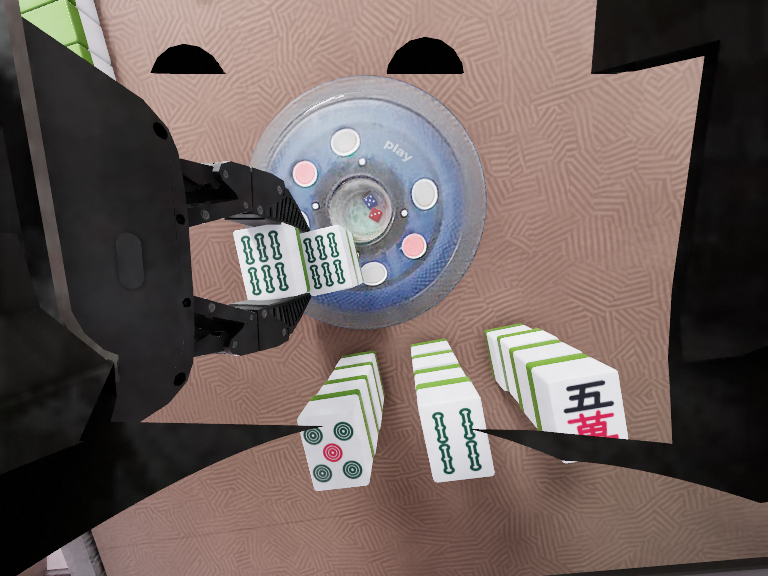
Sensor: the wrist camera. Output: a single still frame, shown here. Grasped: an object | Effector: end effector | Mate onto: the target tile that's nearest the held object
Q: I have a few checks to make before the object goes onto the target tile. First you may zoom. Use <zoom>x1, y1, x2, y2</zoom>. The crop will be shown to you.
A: <zoom>150, 150, 390, 390</zoom>
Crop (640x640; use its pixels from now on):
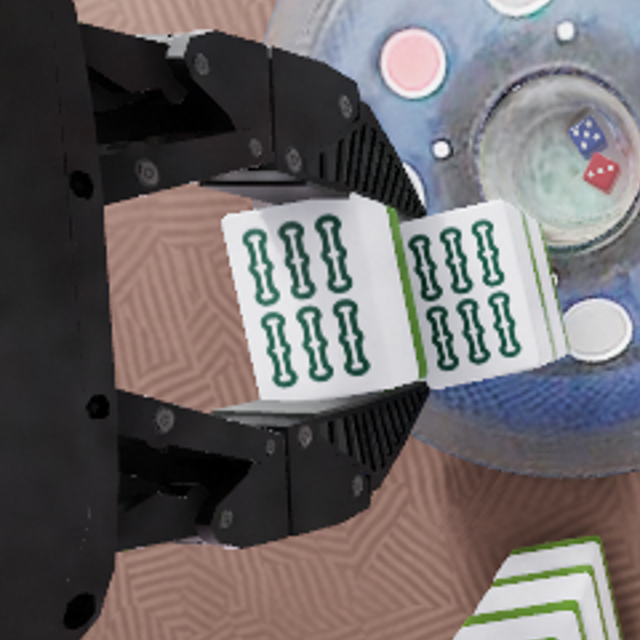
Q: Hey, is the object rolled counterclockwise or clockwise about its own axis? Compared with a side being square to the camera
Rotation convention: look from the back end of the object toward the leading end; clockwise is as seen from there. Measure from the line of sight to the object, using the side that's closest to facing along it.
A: Counterclockwise
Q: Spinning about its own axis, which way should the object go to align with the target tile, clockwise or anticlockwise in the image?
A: It should go anticlockwise.
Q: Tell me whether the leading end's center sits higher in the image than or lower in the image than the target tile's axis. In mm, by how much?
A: Lower, 2.6 mm
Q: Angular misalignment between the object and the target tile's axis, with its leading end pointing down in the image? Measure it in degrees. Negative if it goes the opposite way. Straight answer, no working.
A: 0
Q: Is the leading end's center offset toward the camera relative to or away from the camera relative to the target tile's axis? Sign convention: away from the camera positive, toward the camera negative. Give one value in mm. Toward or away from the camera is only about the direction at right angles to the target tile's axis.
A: 31.4
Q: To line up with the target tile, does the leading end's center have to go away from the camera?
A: No
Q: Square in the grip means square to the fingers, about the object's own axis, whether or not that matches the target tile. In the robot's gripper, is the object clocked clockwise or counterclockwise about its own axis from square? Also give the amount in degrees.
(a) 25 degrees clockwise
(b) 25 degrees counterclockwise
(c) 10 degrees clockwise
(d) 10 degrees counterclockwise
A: d
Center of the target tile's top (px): (464, 296)
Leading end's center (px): (355, 302)
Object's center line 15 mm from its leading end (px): (327, 302)
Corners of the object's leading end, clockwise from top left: (278, 227), (397, 205), (431, 377), (314, 396)
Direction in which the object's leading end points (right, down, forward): [0.06, -0.10, 0.99]
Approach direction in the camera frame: [0.08, -0.10, 0.99]
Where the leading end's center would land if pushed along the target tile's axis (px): (360, 303)
